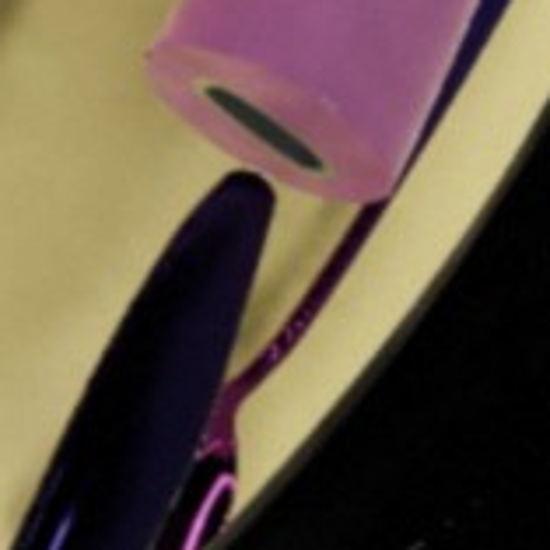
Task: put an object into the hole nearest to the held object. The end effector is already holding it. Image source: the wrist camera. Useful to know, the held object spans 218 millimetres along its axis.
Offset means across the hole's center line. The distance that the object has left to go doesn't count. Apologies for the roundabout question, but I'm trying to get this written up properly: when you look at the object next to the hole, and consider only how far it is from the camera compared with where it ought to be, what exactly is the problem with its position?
It's too far from the camera

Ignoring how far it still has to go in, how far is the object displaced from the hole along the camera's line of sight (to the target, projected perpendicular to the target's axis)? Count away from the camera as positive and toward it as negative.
+2 mm

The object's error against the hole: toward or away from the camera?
Away

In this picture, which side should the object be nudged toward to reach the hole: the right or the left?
It should be nudged toward the left.

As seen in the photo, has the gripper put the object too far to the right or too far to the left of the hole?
It has put it too far to the right.

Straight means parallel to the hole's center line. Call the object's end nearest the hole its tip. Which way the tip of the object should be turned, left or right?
It should be turned to the right.

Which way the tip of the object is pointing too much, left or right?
It points too much to the left.
